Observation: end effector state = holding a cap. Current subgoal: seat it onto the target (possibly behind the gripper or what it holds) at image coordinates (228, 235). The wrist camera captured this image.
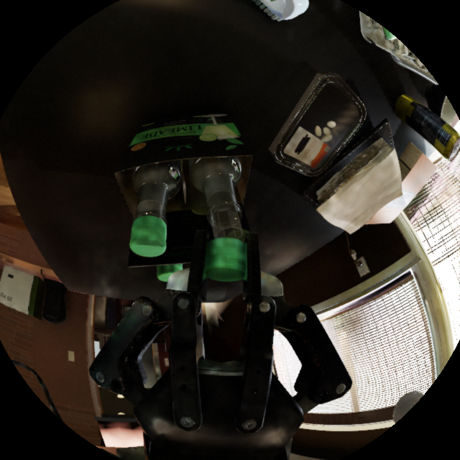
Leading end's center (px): (226, 247)
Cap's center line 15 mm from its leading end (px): (225, 270)
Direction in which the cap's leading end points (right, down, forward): [0.02, -0.83, 0.56]
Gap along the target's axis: 9.8 mm
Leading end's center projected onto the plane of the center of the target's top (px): (223, 234)
